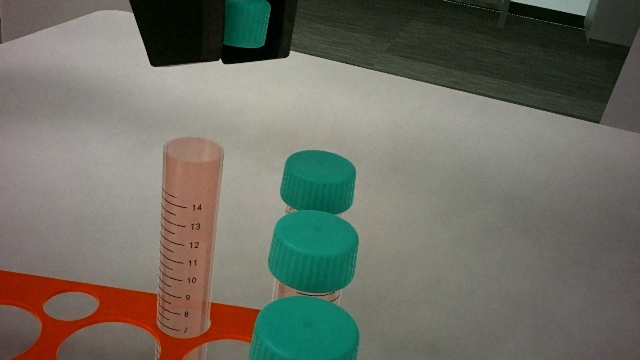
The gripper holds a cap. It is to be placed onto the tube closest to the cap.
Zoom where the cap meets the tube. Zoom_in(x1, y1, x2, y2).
zoom_in(120, 0, 390, 270)
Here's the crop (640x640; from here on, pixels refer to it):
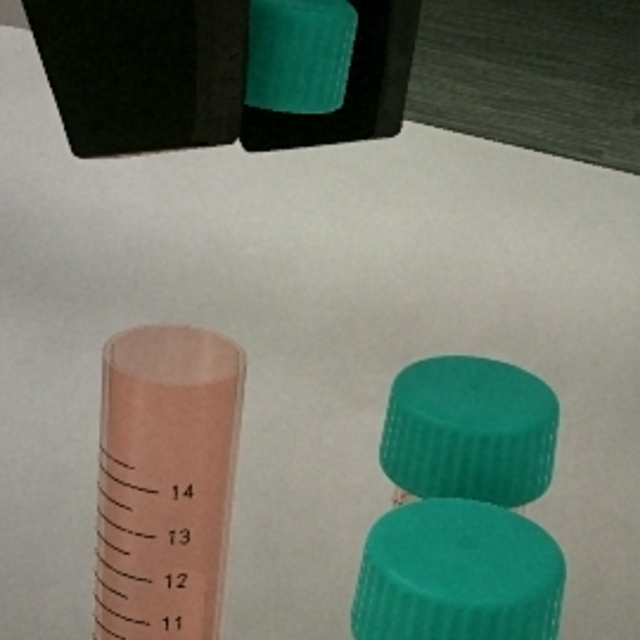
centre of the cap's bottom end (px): (247, 81)
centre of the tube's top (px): (175, 353)
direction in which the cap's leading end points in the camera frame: [-0.26, 0.89, 0.38]
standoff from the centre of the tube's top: 33 mm
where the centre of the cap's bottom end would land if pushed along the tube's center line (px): (223, 355)
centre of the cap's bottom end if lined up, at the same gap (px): (196, 76)
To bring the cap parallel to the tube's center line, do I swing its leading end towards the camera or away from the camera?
away
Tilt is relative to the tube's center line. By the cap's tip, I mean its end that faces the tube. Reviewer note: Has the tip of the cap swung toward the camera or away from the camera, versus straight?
The tip has swung 2.6° toward the camera.
